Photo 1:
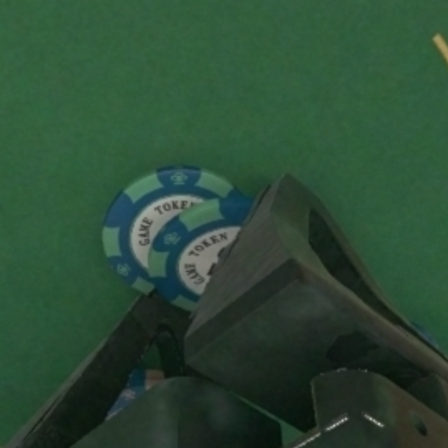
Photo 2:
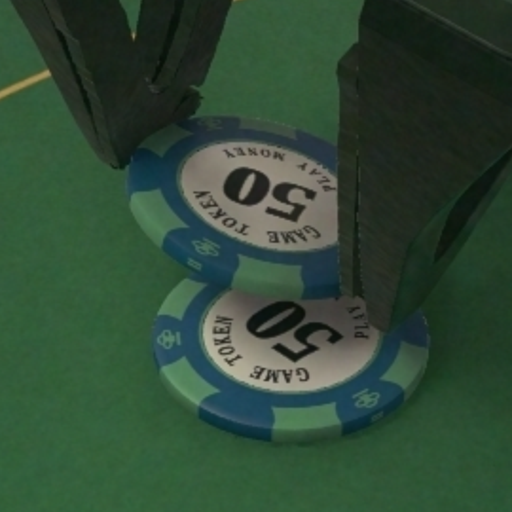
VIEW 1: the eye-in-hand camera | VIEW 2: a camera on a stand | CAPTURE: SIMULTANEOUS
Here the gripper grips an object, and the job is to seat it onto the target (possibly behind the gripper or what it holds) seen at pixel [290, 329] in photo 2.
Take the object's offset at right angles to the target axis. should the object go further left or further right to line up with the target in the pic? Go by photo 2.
further right

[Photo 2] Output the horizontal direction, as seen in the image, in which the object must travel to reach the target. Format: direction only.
right

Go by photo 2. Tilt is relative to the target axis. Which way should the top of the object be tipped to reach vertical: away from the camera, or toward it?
toward

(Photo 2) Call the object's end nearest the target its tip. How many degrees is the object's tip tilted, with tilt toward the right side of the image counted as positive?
-14°

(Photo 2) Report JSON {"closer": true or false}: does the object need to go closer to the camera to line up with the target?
{"closer": true}
